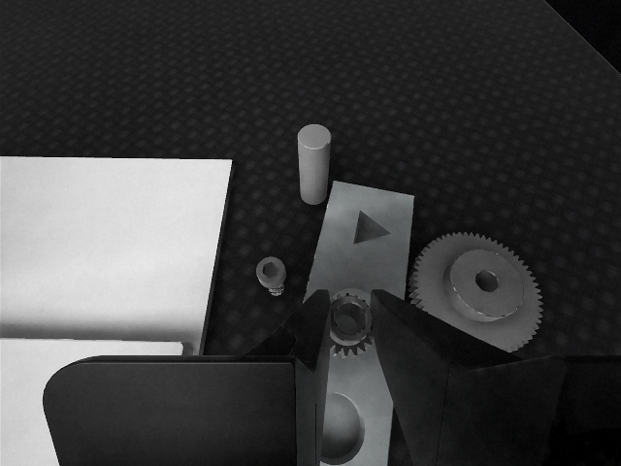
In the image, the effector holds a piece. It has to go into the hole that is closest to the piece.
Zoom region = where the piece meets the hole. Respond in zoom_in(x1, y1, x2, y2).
zoom_in(240, 240, 420, 420)
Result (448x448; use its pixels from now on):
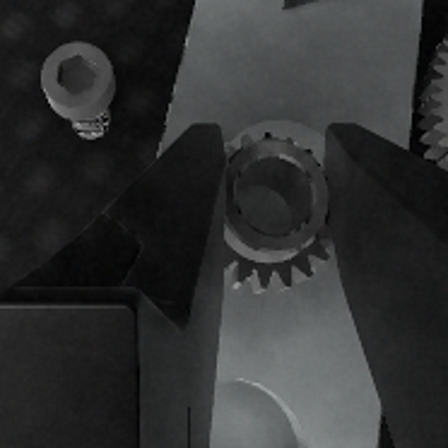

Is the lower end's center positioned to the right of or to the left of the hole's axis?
Left

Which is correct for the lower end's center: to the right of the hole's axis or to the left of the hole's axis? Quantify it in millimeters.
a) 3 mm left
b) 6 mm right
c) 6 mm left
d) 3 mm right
c

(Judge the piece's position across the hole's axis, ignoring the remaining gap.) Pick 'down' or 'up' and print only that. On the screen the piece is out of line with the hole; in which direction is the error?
down

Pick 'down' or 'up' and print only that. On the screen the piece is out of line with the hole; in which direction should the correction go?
up

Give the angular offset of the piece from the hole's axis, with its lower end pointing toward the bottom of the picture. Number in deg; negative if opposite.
-1

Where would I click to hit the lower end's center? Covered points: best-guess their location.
(258, 218)

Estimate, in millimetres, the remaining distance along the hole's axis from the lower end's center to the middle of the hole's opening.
Unclear when looking along the axis: roughly 8 to 23 mm. A look from the side would help.

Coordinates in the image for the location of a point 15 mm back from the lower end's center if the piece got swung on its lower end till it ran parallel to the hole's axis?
(268, 199)

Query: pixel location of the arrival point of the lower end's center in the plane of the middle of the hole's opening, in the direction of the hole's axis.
(251, 232)

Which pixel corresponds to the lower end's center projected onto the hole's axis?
(292, 165)
